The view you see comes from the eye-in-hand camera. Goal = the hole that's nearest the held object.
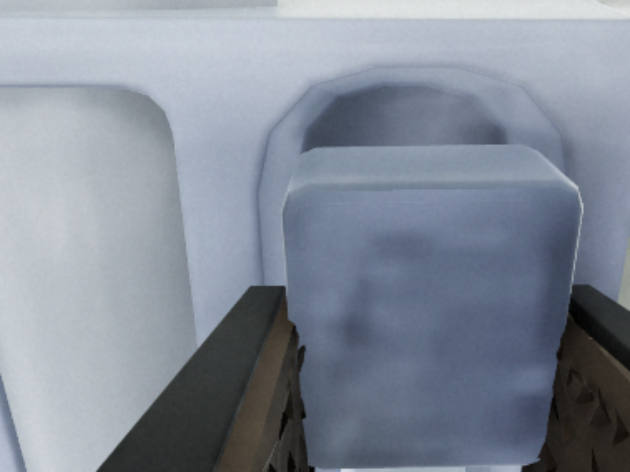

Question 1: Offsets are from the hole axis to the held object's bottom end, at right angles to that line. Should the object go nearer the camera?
Yes
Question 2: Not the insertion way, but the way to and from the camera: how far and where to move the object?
1.6 mm closer to the camera
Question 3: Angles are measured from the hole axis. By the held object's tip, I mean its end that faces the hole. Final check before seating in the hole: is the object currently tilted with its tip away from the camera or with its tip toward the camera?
It is tilted with its tip 3° toward the camera.
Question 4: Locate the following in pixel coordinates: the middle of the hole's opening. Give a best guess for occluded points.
[412, 255]
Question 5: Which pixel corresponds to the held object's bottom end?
[414, 277]
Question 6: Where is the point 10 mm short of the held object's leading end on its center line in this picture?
[422, 313]
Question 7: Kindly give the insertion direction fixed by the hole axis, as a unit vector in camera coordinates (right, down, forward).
[-0.01, -0.44, 0.90]
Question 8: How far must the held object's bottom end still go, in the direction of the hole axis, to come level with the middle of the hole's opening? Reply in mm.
3.5 mm
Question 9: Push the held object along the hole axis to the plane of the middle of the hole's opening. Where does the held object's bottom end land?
[412, 267]
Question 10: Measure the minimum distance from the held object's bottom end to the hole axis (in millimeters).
1.6
